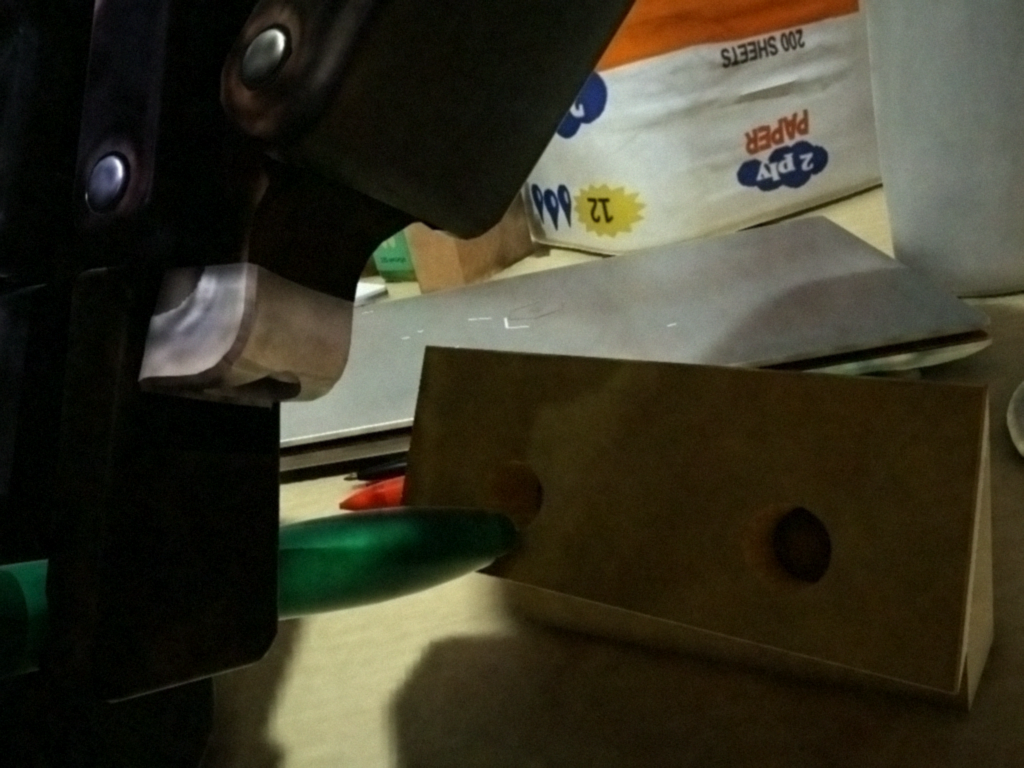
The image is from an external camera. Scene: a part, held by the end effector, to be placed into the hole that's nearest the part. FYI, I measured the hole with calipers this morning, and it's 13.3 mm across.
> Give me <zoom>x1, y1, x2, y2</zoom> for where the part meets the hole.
<zoom>290, 350, 610, 670</zoom>
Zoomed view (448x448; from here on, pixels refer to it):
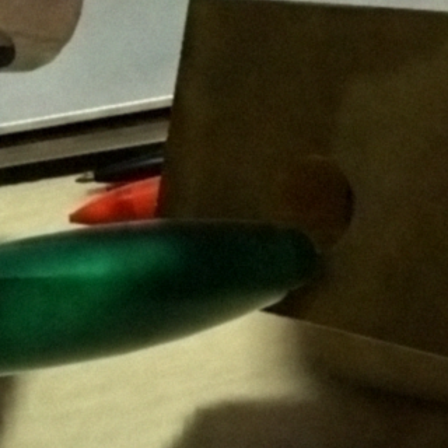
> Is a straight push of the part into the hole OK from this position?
No. Swing the part's rear end 5° toward the top of the picture, pivoting on its leading end. Shift the part 7.0 mm toward the top of the picture. Then guide it straight in.
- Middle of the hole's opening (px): (310, 204)
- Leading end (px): (295, 256)
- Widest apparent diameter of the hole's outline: 99 px
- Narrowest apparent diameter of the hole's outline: 84 px
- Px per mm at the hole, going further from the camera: 6.3
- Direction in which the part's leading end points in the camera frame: [0.50, 0.07, 0.86]
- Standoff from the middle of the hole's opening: 3.9 mm
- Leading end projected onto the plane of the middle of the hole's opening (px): (310, 256)
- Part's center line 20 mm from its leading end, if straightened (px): (203, 258)
